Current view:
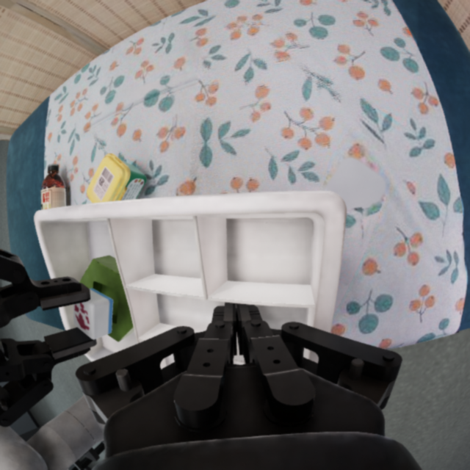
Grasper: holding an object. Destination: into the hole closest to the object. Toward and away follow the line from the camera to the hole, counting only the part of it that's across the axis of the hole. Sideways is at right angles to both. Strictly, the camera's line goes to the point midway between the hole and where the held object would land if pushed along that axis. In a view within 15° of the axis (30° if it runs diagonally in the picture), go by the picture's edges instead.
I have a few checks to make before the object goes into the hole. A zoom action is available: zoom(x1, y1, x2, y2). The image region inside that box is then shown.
zoom(60, 260, 160, 360)
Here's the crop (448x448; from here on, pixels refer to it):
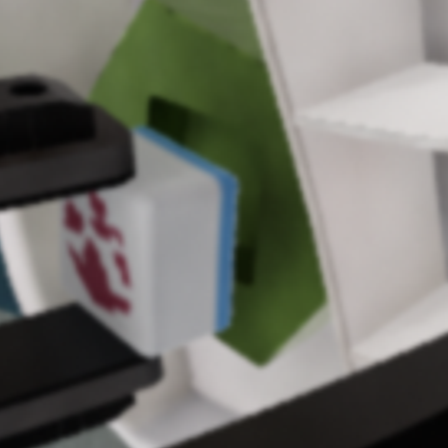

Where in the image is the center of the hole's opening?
(196, 189)

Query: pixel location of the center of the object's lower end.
(186, 223)

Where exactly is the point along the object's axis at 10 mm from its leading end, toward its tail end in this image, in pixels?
(140, 237)

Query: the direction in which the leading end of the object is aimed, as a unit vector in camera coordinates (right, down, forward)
[0.43, -0.04, 0.90]

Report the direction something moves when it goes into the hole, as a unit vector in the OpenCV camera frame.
[0.28, -0.09, 0.95]

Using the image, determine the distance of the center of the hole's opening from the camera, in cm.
20.9 cm

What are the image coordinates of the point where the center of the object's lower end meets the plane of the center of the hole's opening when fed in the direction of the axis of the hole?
(233, 202)

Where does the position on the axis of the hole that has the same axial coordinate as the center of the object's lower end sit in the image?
(150, 209)

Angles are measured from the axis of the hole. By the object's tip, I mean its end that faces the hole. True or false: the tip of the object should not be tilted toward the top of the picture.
False

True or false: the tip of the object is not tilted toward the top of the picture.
True

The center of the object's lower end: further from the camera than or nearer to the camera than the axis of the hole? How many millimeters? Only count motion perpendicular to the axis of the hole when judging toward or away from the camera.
8.8 mm nearer

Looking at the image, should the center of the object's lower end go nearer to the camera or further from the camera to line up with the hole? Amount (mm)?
8.8 mm further

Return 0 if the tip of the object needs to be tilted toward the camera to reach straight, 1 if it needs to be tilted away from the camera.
1
